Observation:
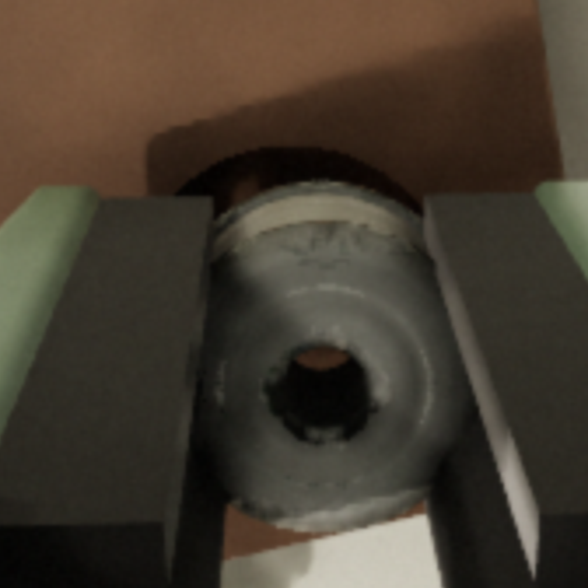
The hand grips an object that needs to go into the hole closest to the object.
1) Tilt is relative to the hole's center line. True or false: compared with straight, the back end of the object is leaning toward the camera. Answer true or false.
true
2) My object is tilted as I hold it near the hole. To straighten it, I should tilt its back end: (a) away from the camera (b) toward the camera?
a
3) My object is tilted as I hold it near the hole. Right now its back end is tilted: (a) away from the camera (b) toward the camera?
b
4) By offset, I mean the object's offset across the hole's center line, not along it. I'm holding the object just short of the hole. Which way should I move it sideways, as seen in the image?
Left.
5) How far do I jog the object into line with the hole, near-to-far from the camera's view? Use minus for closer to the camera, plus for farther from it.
+0.7 mm
